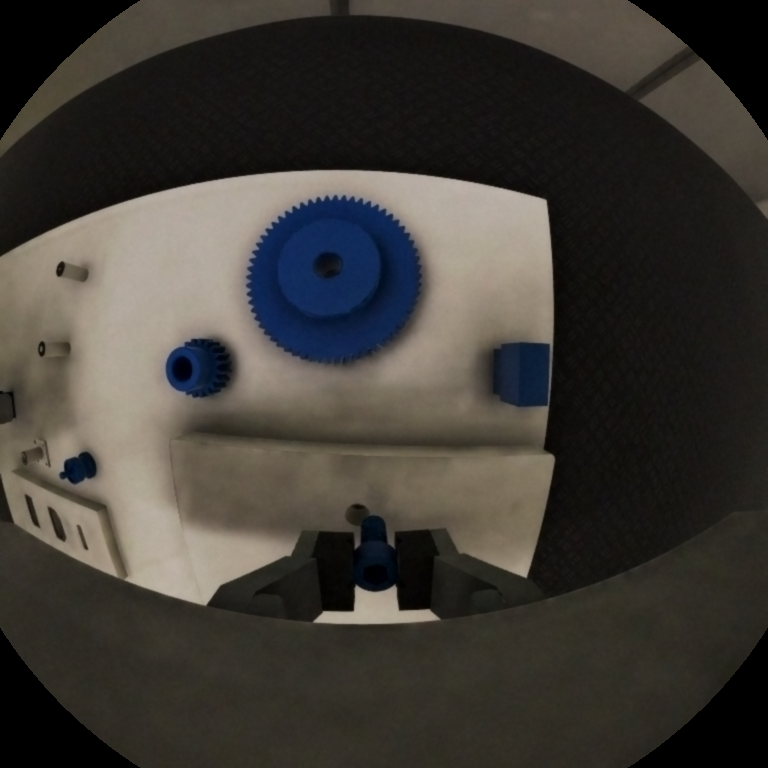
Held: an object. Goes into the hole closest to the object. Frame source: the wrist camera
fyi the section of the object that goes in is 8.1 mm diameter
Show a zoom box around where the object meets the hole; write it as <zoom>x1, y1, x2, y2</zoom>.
<zoom>310, 490, 420, 600</zoom>
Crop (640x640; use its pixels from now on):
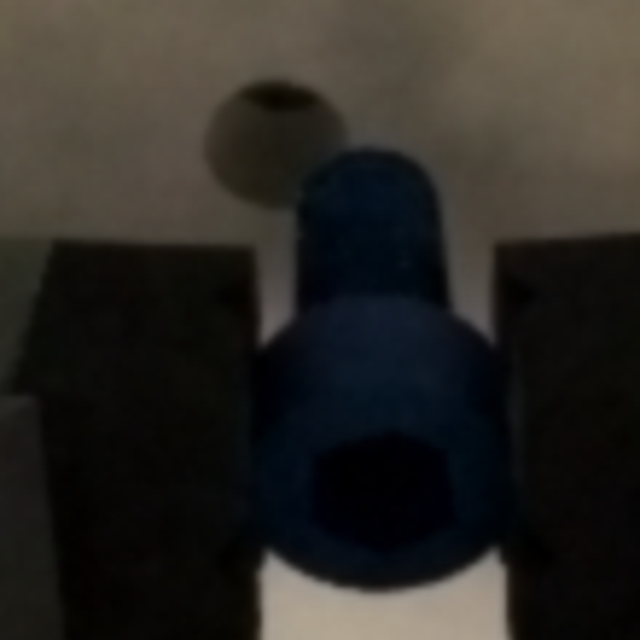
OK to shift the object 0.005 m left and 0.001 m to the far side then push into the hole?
Yes. It's already straight, so go ahead.
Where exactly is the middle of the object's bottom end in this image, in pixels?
(367, 204)
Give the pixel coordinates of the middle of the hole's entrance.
(277, 147)
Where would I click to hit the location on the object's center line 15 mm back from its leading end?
(374, 344)
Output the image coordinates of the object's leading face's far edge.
(366, 263)
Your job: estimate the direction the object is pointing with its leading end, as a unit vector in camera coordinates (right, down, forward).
[-0.05, -0.06, 1.00]
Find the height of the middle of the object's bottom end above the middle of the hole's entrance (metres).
0.008
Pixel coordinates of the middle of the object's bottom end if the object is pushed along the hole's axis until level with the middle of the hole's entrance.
(365, 139)
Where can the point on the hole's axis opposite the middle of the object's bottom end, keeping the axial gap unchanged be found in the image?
(273, 212)
